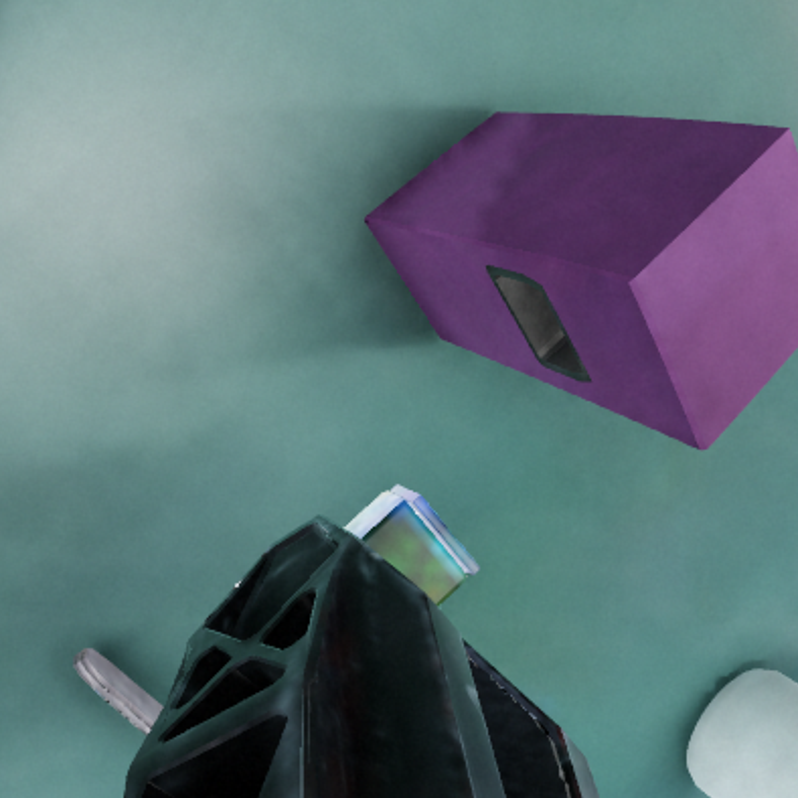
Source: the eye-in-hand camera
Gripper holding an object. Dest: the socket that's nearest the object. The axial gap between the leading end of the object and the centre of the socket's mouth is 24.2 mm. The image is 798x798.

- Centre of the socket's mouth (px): (539, 325)
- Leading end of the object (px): (439, 525)
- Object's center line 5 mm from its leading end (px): (407, 555)
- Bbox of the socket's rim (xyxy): [495, 275, 582, 372]
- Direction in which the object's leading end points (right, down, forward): [0.74, -0.66, 0.13]
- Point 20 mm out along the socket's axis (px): (416, 439)
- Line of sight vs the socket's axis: 68°
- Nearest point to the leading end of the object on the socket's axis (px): (389, 464)
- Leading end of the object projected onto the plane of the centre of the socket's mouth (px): (581, 387)
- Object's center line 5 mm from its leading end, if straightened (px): (407, 555)

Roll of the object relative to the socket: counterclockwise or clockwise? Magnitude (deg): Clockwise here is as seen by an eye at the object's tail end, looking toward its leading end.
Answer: 17° counterclockwise

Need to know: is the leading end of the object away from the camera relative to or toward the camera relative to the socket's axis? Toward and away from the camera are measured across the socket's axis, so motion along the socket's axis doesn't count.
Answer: Away

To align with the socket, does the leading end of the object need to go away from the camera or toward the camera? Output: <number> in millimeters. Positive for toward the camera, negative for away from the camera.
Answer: 4

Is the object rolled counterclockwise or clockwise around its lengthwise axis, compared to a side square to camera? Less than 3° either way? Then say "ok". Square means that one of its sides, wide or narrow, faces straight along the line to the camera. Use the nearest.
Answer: Clockwise

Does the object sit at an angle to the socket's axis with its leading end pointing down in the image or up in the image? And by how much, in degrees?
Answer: 1° down

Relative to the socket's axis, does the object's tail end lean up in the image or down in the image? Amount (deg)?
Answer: 1° up
